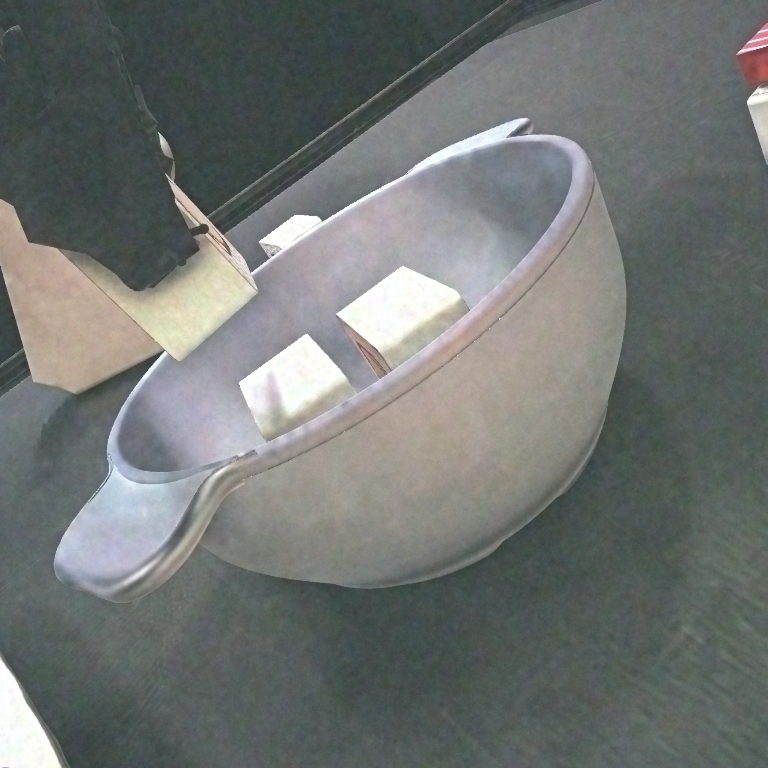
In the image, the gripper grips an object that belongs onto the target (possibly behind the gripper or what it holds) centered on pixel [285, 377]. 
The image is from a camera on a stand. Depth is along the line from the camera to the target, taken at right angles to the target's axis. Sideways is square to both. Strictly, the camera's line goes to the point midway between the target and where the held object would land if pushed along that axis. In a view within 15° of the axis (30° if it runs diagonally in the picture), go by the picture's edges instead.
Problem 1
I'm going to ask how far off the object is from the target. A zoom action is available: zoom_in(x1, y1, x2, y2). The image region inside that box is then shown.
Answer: zoom_in(180, 160, 530, 510)
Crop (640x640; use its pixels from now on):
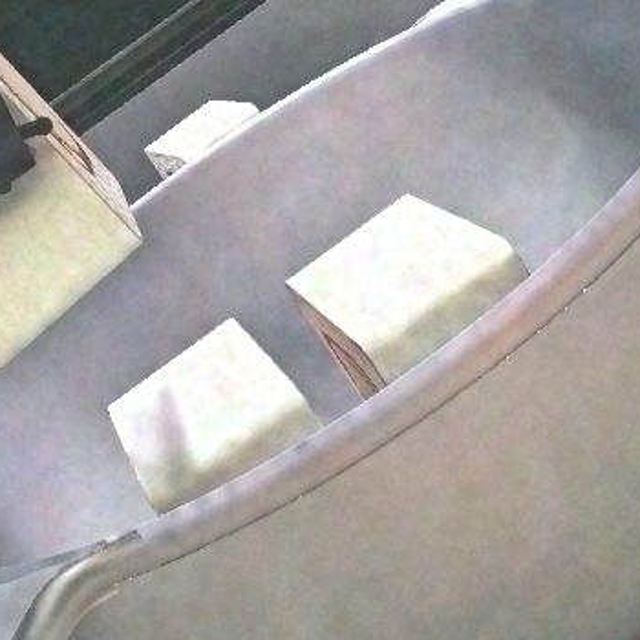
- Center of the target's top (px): (192, 398)
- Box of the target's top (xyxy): [102, 314, 300, 501]
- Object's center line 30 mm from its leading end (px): (45, 127)
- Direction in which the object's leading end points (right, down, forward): [0.61, 0.67, 0.42]
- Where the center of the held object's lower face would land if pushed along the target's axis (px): (243, 348)
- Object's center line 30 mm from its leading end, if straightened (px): (70, 107)

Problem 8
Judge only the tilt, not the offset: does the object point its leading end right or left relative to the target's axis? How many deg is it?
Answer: Right, 7°

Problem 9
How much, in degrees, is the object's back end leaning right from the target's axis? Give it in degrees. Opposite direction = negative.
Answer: -7

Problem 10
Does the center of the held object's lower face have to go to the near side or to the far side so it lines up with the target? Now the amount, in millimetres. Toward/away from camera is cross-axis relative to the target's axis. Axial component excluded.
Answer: Near side, 3.6 mm

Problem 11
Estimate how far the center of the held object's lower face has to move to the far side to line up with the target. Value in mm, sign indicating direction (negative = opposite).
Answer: -3.6

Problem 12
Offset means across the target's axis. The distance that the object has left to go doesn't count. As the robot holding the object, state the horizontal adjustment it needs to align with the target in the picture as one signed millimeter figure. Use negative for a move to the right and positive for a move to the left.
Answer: +8.8 mm

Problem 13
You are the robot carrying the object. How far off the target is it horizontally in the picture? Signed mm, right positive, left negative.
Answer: +8.8 mm
